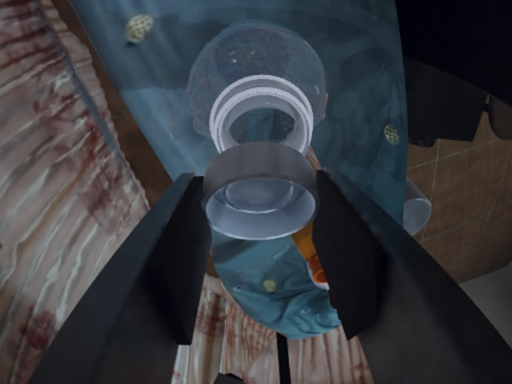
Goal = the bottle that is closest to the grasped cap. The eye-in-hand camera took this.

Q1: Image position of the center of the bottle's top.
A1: (264, 144)

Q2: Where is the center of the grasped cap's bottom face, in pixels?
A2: (259, 180)

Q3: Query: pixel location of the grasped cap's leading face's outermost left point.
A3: (205, 185)

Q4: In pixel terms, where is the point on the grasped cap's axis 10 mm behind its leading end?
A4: (260, 207)

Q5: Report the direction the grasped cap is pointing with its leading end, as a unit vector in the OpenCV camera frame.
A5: [-0.04, -0.79, 0.61]

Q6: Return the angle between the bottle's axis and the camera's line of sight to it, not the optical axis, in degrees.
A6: 28.0

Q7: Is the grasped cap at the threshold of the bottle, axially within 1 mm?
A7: No

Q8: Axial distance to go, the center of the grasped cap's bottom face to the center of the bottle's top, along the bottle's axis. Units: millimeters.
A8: 10 mm

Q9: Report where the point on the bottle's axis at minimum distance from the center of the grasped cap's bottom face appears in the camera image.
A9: (266, 159)

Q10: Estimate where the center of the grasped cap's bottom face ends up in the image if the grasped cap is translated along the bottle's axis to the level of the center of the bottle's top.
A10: (257, 163)

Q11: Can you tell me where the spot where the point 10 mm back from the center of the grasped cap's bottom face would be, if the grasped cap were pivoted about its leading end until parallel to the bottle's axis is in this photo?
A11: (260, 201)

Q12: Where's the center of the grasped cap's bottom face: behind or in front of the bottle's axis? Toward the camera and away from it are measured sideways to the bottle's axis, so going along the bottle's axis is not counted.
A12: Behind

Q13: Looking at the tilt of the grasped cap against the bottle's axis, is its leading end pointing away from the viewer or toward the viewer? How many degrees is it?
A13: 14.0° toward

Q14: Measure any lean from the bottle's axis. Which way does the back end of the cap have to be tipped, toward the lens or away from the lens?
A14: Toward the lens
